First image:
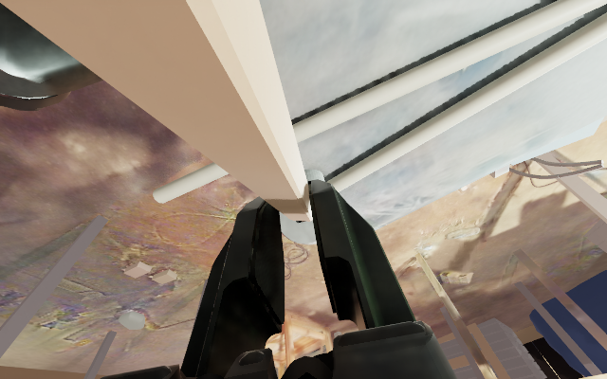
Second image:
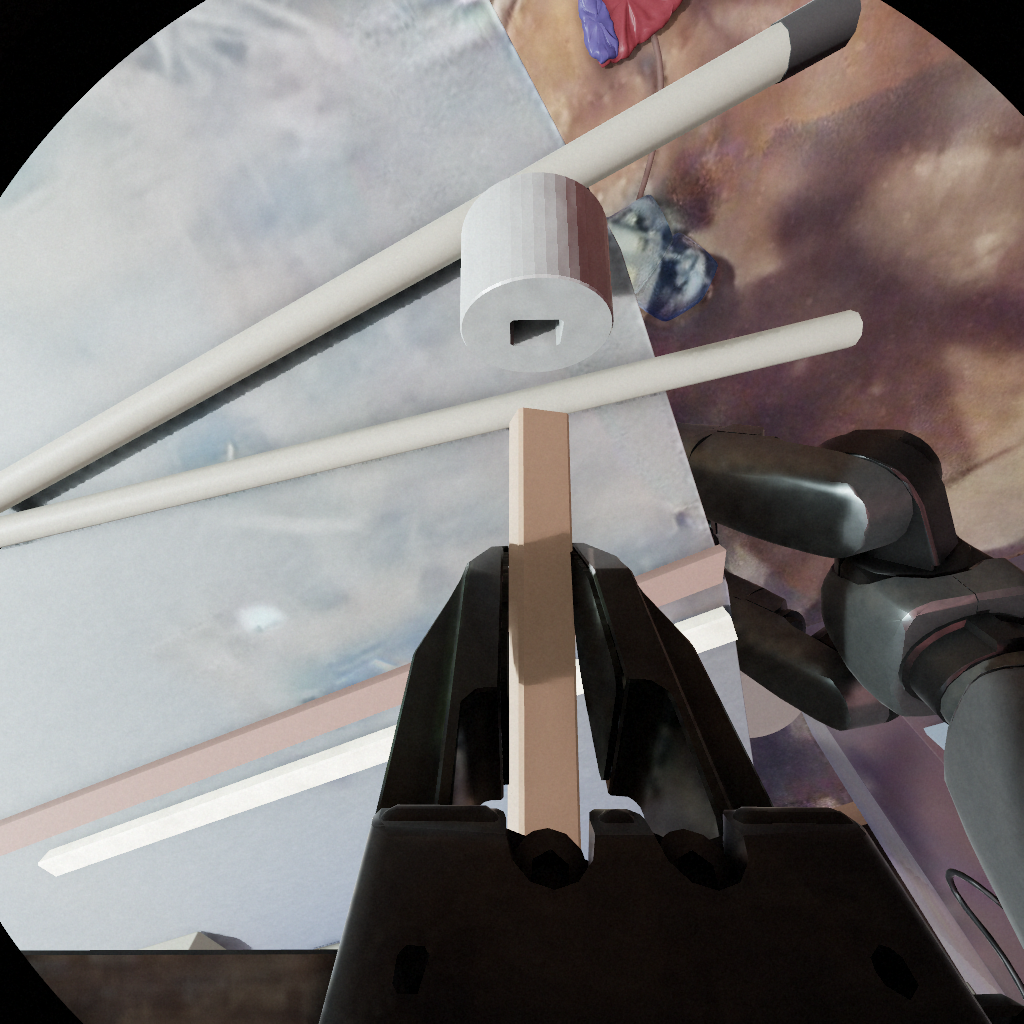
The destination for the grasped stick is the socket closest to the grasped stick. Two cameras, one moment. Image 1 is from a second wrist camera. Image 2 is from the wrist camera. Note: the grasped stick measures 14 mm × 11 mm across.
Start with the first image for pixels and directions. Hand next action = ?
Twist the grasped stick 16° counterclockwise, as seen from its back end. Move the grasped stick 1.0 mm left and 3.9 mm up in the image. Then guide it straight in.
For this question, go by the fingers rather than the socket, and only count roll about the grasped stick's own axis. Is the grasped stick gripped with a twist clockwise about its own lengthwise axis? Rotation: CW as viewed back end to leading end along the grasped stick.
Yes
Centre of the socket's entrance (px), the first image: (304, 213)
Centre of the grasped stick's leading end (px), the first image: (301, 211)
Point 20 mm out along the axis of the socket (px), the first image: (301, 208)
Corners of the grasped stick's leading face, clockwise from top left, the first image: (291, 202), (313, 203), (312, 221), (289, 220)
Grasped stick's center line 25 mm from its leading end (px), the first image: (296, 204)
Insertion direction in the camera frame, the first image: [0.11, 0.26, 0.96]
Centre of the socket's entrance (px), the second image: (536, 333)
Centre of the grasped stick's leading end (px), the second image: (538, 419)
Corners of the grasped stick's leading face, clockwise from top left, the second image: (519, 406), (570, 413), (555, 429), (508, 424)
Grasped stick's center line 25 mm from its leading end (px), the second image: (539, 508)
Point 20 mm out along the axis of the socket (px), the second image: (537, 396)
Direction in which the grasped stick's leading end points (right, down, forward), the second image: [0.00, -0.98, 0.21]
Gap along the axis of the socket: 28.8 mm
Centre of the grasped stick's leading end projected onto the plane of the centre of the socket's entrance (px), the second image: (536, 324)
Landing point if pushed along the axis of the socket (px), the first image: (306, 218)
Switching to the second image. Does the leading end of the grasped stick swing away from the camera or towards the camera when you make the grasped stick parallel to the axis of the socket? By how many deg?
1° towards
